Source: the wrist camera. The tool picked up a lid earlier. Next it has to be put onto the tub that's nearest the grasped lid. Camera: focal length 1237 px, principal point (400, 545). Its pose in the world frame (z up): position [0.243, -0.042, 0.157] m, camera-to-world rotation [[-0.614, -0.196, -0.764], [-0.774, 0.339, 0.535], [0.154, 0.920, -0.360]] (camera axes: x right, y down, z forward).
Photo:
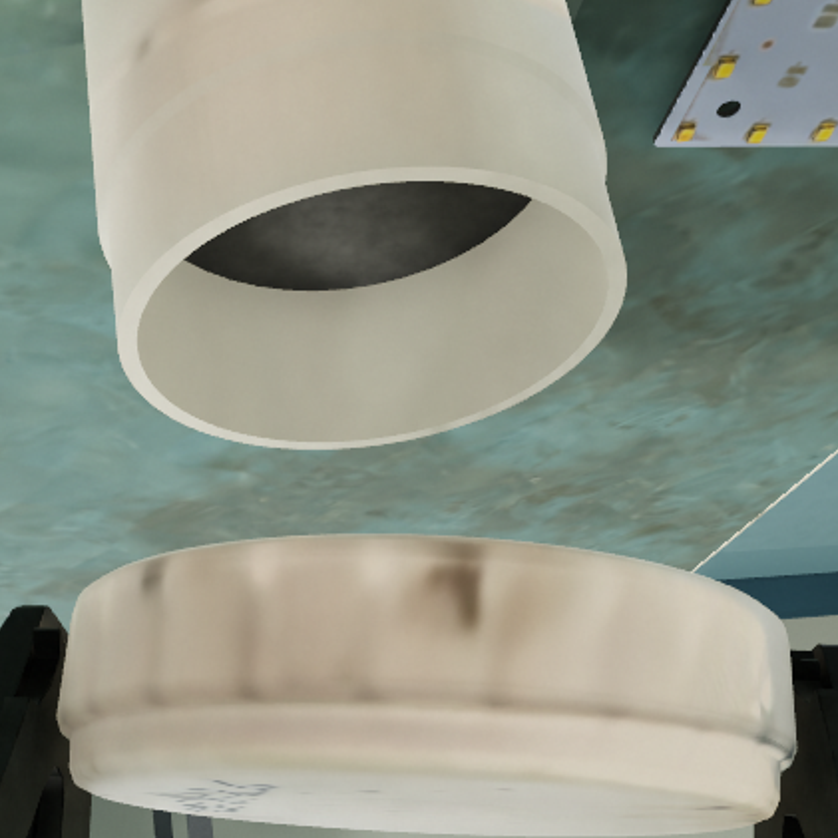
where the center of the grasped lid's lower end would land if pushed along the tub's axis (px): (371, 307)
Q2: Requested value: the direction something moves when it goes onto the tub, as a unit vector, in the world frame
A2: [0.00, 0.00, -1.00]
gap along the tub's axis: 3.5 cm
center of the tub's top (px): (376, 333)
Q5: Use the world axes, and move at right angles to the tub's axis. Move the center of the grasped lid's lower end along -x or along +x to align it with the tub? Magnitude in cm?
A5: -x, 0.4 cm
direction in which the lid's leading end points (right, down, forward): [0.05, -0.96, 0.29]
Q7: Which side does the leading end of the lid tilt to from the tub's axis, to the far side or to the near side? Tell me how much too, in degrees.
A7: near side, 4°
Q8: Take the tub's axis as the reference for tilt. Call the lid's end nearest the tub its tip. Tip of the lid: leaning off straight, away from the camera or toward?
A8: Toward
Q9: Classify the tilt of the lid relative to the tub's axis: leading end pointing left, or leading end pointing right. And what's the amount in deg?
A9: right, 12°
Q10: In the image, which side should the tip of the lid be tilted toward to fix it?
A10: Left
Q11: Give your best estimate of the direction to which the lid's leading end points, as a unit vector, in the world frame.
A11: [-0.06, -0.21, -0.98]
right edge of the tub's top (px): (628, 290)
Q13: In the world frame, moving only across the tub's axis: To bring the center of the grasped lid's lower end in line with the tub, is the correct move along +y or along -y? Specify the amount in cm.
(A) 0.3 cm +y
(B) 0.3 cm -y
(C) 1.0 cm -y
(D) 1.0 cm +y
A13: A
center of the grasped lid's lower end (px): (427, 634)
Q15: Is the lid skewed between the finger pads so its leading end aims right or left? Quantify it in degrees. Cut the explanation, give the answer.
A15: 0°
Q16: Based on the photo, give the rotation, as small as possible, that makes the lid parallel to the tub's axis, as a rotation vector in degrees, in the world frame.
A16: [12, -4, 0]
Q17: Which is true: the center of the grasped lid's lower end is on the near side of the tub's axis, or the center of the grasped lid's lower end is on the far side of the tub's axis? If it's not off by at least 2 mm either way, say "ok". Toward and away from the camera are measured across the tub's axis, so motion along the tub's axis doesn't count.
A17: near side
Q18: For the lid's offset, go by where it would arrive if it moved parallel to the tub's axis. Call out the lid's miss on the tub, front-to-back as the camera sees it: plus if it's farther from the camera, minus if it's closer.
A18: -5 mm
